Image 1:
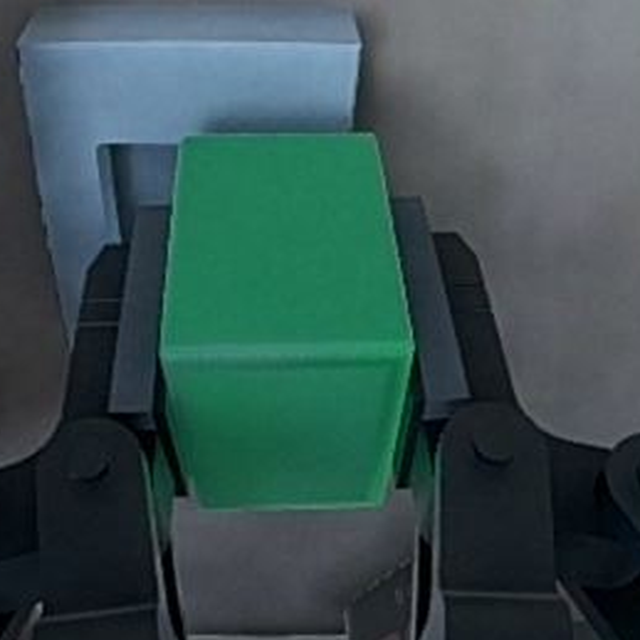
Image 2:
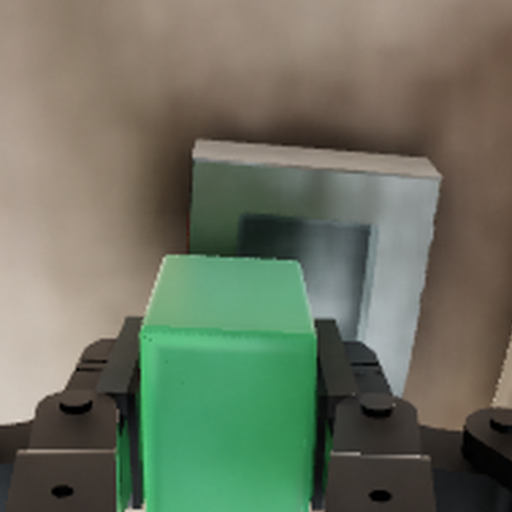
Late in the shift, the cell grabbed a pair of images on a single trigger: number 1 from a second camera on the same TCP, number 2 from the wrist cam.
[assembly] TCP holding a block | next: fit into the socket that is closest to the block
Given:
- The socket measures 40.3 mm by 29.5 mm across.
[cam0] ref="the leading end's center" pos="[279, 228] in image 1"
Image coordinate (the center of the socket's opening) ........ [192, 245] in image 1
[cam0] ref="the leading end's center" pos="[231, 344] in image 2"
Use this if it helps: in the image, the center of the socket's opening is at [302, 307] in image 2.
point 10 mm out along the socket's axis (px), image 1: [189, 284]
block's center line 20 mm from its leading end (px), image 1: [283, 325]
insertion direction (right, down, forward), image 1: [-0.07, -0.66, 0.75]
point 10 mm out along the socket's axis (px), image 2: [305, 330]
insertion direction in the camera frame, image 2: [-0.01, -0.30, 0.95]
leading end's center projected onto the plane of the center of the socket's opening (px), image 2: [232, 333]
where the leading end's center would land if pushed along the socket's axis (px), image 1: [278, 210]

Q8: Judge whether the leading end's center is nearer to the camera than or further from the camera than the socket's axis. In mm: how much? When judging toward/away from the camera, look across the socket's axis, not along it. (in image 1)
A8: 7.5 mm nearer

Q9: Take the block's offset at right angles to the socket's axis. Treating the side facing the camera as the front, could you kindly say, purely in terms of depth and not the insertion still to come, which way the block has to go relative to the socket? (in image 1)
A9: Toward the back

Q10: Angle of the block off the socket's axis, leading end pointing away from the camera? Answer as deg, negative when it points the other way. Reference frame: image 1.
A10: -6

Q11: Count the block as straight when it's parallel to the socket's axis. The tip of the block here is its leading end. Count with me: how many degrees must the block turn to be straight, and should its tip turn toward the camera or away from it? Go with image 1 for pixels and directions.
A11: 6 degrees, away from the camera.

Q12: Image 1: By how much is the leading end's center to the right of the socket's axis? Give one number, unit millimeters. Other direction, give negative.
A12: +14.1

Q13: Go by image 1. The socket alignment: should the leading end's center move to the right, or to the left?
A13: left

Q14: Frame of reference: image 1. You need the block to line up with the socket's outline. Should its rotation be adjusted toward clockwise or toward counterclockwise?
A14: It should be adjusted toward clockwise.

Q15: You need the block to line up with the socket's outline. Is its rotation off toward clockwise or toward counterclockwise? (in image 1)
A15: It's off toward counterclockwise.

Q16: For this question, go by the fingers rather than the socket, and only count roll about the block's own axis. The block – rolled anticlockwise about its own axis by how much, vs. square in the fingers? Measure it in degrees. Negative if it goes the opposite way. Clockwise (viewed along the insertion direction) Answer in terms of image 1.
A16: -1

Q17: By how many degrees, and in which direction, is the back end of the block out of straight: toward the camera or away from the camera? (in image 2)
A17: 5°, toward the camera

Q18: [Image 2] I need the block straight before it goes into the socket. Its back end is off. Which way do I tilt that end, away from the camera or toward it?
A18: Away from the camera.
